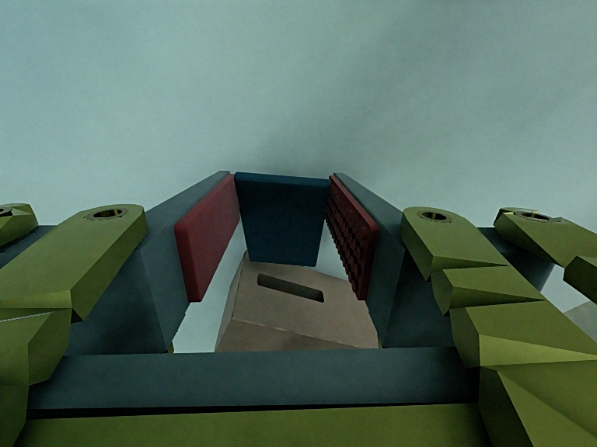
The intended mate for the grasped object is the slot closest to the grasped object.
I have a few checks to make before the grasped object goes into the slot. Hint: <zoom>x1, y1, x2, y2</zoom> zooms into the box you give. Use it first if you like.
<zoom>170, 120, 390, 340</zoom>
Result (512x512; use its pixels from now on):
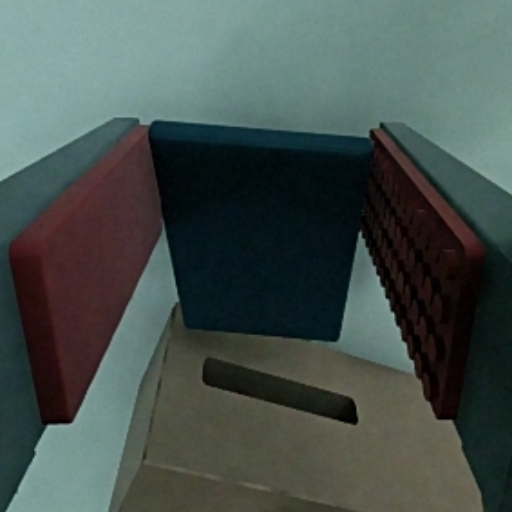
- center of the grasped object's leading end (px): (262, 329)
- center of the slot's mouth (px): (282, 391)
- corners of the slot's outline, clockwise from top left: (204, 355), (354, 398), (359, 426), (200, 383)
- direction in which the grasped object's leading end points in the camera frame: [-0.04, 0.67, 0.74]
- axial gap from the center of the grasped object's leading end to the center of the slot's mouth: 12.8 mm
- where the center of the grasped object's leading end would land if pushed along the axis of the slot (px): (243, 362)
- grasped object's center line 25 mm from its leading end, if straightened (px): (302, 255)
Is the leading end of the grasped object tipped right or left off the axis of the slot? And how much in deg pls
right, 14°
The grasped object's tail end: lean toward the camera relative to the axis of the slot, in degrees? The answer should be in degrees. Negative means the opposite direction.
+23
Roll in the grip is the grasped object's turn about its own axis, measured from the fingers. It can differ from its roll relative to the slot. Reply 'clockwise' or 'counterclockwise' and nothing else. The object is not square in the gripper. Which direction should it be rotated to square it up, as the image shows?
counterclockwise
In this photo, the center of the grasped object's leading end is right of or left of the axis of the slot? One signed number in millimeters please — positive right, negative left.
-13.0
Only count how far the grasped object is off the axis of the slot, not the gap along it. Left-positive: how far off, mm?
13.0 mm
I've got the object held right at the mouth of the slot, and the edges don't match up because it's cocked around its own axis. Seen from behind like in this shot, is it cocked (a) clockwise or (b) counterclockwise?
a
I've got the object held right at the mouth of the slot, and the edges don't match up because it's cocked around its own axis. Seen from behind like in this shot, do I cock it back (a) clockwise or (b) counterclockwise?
b
